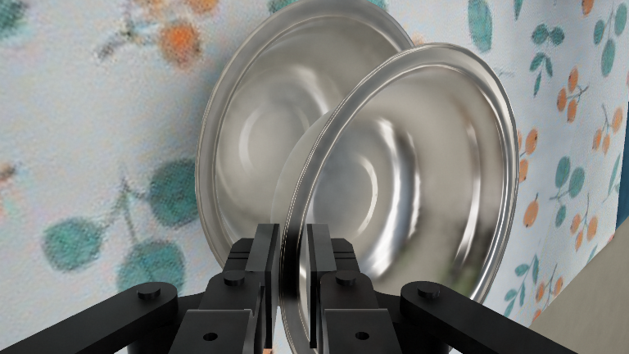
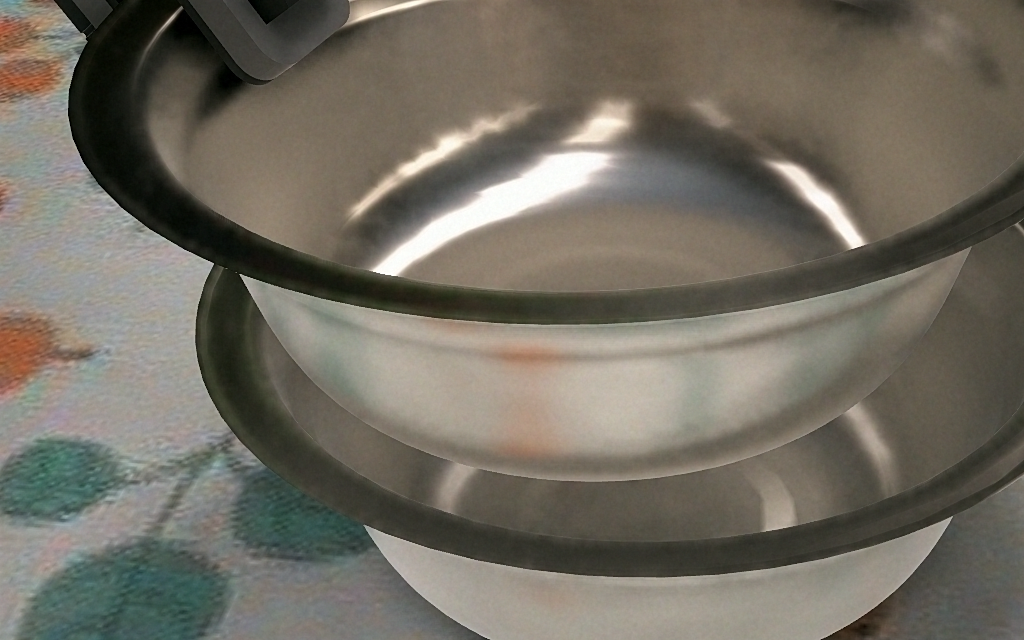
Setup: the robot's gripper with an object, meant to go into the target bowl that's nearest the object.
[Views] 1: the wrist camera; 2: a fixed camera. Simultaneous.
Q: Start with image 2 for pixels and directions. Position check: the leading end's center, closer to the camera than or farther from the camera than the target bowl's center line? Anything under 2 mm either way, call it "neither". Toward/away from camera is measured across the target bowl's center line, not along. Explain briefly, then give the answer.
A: Image 2: leading end at x=603, y=329, target bowl at x=650, y=282
Image 1: leading end at x=341, y=200, target bowl at x=337, y=159
Let g be the gap along the axis, d the offset away from image 2's camera, and s the offset to the right in image 2
s ≈ -7.0 mm
In image 2 it looks -6.4 mm out along the axis: 0.85 g + 0.53 d + 0.01 s = -6.4
In image 1 it looks 6.7 mm out along the axis: 0.7 g - 0.49 d + 0.52 s = 6.7
Solving: g = 3.0 mm, d = -16.8 mm
=> Closer
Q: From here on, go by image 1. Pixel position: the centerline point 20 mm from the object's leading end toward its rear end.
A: x=375, y=212
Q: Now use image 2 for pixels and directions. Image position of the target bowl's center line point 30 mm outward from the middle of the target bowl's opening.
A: x=646, y=100
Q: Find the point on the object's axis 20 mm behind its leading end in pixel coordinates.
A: x=599, y=205
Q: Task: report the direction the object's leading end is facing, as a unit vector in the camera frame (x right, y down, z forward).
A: [0.05, 0.84, 0.55]
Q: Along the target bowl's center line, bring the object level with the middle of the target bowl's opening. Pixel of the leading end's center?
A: x=603, y=347
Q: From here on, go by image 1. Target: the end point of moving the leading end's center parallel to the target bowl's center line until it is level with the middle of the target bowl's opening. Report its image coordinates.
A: x=337, y=198
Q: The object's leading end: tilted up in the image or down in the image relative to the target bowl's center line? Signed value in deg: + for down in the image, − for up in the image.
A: 0
